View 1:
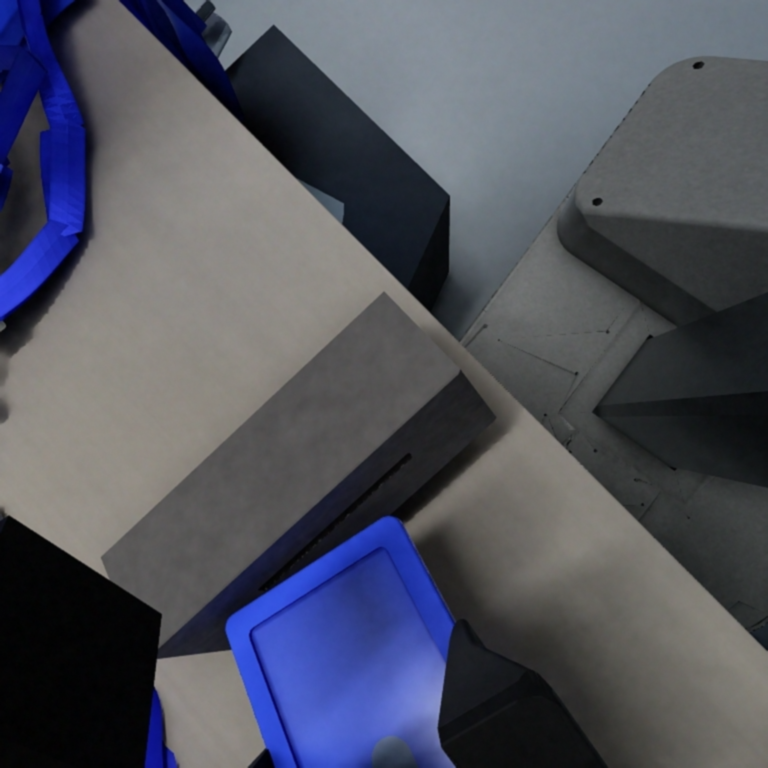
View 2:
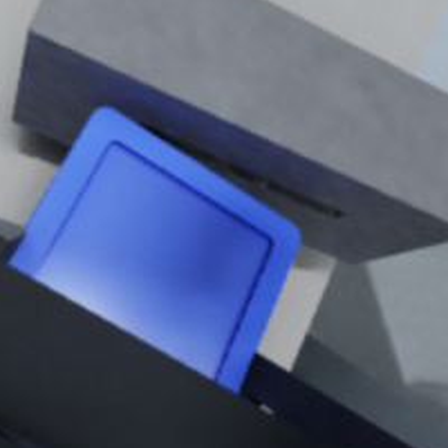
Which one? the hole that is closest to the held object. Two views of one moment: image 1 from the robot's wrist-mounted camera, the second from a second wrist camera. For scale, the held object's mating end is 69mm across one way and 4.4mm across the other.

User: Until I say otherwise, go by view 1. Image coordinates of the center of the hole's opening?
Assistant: (335, 523)
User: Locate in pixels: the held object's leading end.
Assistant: (308, 566)
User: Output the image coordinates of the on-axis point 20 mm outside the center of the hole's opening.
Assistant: (367, 571)
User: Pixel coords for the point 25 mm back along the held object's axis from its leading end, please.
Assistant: (340, 641)
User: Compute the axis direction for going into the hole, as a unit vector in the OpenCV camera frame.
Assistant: [-0.56, -0.66, 0.50]
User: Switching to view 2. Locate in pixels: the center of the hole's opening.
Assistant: (242, 173)
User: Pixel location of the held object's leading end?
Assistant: (204, 170)
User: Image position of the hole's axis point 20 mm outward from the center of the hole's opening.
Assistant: (226, 233)
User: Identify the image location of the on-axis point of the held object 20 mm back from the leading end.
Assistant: (174, 230)
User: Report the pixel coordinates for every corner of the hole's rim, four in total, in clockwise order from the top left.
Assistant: (139, 122), (346, 213), (334, 218), (133, 130)
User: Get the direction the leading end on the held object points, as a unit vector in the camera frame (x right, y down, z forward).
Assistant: [0.44, -0.84, 0.30]
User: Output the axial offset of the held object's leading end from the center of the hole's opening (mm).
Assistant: 7.4 mm
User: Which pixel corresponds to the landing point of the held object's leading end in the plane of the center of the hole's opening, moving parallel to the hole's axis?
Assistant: (210, 147)
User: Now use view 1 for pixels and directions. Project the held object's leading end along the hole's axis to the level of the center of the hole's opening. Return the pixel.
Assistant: (296, 548)
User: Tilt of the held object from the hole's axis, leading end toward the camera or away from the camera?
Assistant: Toward
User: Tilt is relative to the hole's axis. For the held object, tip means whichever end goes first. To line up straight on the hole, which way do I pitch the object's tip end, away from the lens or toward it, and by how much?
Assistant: Away from the lens, 5°
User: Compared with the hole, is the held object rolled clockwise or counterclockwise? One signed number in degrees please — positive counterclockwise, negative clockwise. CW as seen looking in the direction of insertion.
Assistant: -1
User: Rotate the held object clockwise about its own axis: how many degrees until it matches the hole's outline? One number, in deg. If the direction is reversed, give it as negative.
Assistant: -1
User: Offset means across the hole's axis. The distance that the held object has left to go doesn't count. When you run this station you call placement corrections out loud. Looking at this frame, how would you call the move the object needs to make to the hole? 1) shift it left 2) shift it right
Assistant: 2
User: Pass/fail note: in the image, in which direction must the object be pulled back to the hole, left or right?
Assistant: Right
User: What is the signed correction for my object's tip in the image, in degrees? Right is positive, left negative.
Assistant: -8°
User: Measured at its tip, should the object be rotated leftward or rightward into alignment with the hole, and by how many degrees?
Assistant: Leftward, 8°
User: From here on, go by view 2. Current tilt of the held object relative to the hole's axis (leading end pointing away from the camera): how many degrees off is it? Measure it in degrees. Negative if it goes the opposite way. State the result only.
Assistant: 1
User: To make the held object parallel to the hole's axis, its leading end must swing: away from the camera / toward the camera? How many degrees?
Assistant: Toward, 1°
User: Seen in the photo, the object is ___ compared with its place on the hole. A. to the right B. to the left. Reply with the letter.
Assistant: B
